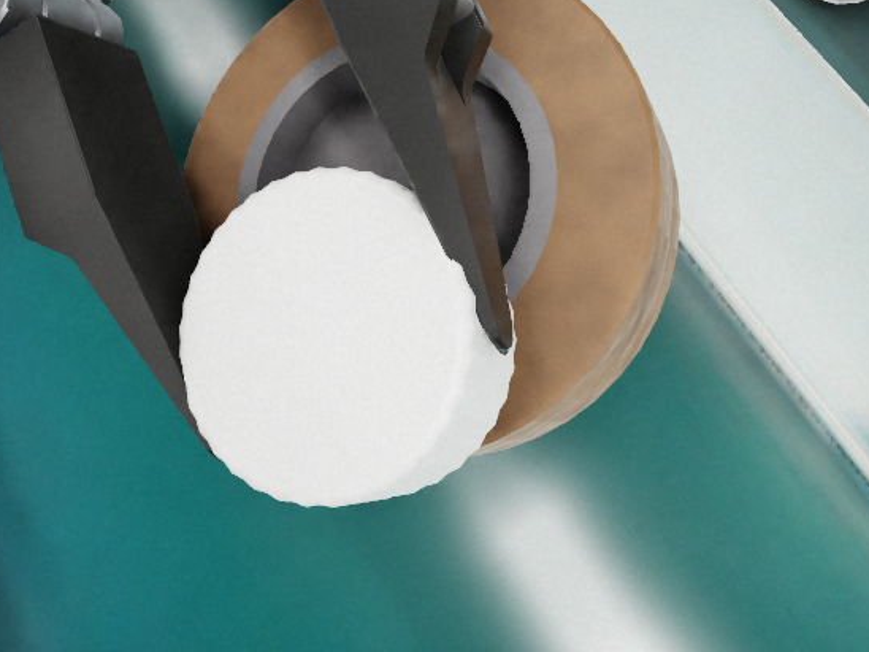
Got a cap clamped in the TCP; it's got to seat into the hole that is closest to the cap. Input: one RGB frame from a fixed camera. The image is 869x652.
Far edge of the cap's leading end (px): (256, 290)
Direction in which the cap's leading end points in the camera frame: [0.49, 0.23, 0.84]
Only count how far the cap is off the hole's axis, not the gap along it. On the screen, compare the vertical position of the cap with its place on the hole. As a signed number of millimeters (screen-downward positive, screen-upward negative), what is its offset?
+19.0 mm
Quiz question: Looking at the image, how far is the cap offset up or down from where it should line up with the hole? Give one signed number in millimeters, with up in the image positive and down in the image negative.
-19.0 mm
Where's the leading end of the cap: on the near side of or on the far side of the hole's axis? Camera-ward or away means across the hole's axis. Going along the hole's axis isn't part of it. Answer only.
Near side
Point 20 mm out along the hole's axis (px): (310, 151)
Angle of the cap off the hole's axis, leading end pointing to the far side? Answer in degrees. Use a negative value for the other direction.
0
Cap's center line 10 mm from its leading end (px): (330, 332)
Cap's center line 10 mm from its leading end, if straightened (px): (331, 332)
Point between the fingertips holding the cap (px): (363, 410)
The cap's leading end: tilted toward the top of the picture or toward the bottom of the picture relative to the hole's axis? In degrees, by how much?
0°
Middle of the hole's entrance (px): (380, 189)
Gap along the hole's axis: 9.8 mm
